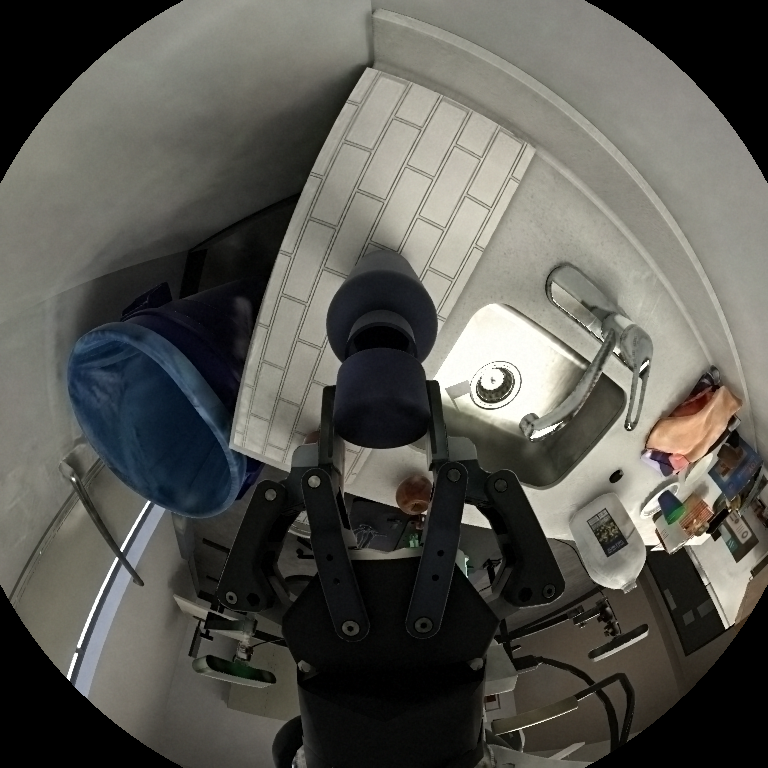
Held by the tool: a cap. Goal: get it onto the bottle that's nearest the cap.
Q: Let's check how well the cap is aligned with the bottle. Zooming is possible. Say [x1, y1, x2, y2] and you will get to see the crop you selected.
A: [270, 280, 450, 460]
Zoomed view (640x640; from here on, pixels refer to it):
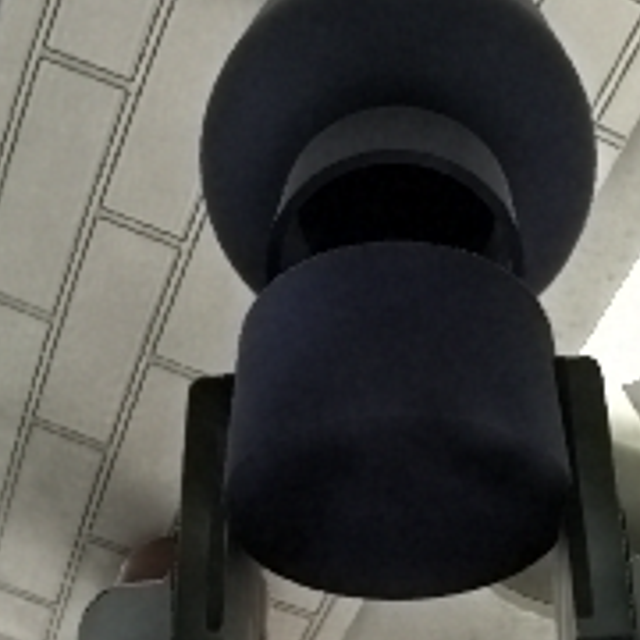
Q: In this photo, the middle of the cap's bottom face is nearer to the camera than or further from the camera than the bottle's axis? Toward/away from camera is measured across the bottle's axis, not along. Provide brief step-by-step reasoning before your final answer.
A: Leading end at (396,350), bottle at (395,272)
Gap along the axis ≈ 10.1 mm
Pushed straight on, it lands at (397,316)
Its miss has a component of 43.9 px further from the camera
Scale that way ≈ 6.33 px/mm
Offset = 43.9 / 6.33 = 6.9 mm
Answer: further
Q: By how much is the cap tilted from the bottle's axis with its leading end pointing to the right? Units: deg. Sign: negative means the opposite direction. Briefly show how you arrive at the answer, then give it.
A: Leading end at (396,350)
20 mm back along its center line: (397,473)
If it were straight, that would be at (394,432)
The difference has a component of 4.8 px to the right
At about 8.26 px/mm, that's 4.8 / 8.26 = 0.6 mm
Its rear end leans asin(0.6 / 20) = 2° that way, so its leading end points to the left
Answer: -2
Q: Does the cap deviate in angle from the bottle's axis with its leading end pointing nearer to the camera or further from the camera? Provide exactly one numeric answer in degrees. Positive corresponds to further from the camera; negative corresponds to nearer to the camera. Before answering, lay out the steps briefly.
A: Leading end at (396,350)
20 mm back along its center line: (397,473)
If it were straight, that would be at (394,432)
The difference has a component of 47.1 px further from the camera
At about 6.79 px/mm, that's 47.1 / 6.79 = 6.9 mm
Its rear end leans asin(6.9 / 20) = 20° that way, so its leading end points nearer to the camera
Answer: -20
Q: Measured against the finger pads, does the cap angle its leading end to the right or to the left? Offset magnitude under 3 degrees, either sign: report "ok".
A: ok
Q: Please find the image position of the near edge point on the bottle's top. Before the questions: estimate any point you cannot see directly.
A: (398,148)
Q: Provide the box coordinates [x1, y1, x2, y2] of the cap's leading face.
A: [239, 236, 552, 442]
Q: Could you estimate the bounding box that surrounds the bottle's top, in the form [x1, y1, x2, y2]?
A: [265, 149, 523, 383]
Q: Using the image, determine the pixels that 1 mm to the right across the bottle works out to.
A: 7.1
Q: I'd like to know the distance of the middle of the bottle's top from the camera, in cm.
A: 14.9 cm
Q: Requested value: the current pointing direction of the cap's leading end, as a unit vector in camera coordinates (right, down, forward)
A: [-0.02, -0.77, 0.64]
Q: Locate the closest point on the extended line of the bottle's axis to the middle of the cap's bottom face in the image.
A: (394,304)
